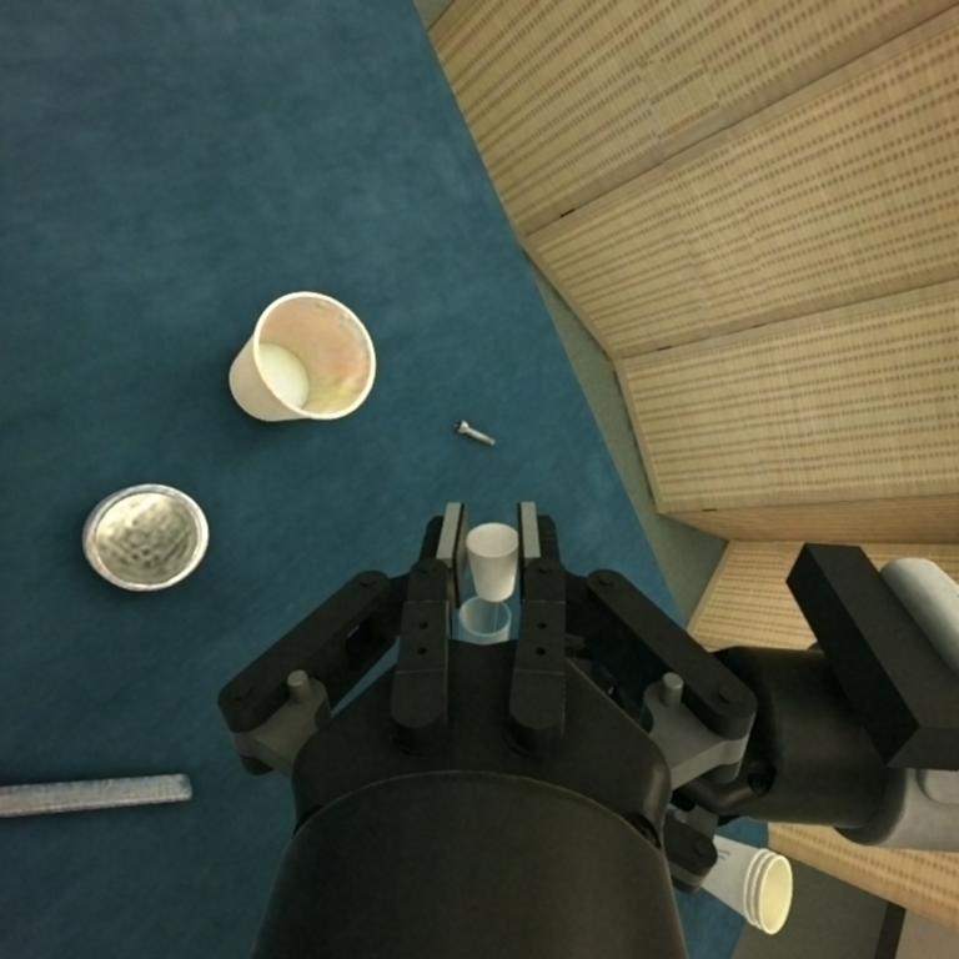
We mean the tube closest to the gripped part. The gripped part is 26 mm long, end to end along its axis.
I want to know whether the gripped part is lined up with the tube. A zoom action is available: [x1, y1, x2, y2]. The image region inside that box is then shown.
[420, 500, 580, 660]
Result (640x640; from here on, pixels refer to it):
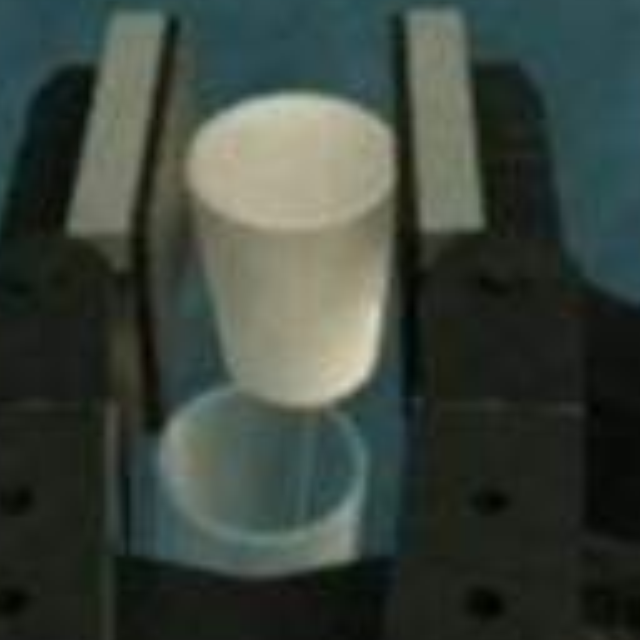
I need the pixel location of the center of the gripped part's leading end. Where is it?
(300, 356)
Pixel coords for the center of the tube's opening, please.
(262, 456)
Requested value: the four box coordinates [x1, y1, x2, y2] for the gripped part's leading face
[225, 306, 375, 410]
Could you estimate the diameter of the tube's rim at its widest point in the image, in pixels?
186 px
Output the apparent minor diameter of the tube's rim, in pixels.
141 px
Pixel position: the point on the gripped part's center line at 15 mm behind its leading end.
(296, 245)
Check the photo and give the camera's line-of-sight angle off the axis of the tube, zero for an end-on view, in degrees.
42°
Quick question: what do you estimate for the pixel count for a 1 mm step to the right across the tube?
10.0
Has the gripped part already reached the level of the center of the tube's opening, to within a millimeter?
No
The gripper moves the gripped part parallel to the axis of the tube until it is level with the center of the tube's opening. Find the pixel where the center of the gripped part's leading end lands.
(296, 395)
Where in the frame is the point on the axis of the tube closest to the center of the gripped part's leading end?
(265, 417)
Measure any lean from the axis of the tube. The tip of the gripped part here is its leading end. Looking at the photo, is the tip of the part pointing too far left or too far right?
It's pointing too far right.
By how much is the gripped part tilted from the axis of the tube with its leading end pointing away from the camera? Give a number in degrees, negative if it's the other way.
-2
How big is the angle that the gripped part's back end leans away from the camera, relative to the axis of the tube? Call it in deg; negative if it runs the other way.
2
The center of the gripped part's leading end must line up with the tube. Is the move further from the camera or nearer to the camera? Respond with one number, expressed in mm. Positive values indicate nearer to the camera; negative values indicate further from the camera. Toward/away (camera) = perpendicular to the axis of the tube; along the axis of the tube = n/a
8.6
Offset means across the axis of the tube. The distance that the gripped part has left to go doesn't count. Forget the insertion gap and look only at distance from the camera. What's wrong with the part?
Too far from the camera.
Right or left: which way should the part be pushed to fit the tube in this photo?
It should be pushed to the left.
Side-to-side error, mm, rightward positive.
2.9 mm
